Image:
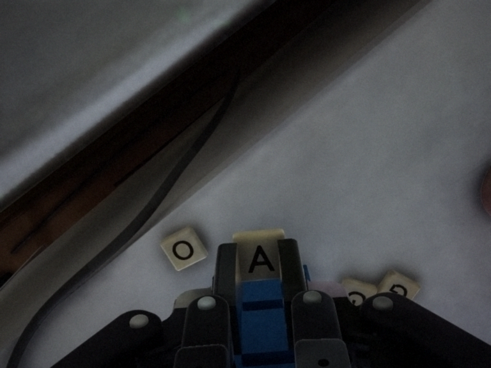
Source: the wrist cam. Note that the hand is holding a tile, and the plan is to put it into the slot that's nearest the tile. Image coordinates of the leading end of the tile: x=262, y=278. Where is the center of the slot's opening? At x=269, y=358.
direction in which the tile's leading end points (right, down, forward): [0.09, 0.95, 0.31]
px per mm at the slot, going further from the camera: 1.7

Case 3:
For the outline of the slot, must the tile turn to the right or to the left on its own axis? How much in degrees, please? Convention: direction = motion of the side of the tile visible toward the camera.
0.9° left

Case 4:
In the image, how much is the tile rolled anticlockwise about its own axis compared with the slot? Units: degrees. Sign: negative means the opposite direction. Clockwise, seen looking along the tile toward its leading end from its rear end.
0.9
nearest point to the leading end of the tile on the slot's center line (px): x=262, y=283
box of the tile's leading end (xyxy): [237, 273, 287, 283]

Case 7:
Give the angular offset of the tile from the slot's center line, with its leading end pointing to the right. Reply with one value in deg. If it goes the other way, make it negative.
-0.3

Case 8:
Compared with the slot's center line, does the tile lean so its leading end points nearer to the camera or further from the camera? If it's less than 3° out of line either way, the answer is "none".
none
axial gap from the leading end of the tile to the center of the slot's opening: 33.6 mm

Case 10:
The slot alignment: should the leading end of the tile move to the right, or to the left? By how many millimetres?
0.2 mm left

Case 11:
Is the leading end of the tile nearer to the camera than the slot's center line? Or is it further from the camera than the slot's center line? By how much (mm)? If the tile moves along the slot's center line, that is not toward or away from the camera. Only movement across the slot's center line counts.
3.9 mm further

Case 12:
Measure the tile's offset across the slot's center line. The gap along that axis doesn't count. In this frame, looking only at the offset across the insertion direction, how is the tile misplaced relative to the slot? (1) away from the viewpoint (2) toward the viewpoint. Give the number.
1

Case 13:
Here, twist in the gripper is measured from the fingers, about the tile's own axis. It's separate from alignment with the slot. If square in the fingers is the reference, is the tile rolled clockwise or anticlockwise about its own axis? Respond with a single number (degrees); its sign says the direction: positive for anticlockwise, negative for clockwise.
1.9
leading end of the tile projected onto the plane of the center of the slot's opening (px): x=269, y=351
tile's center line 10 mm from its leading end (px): x=260, y=254
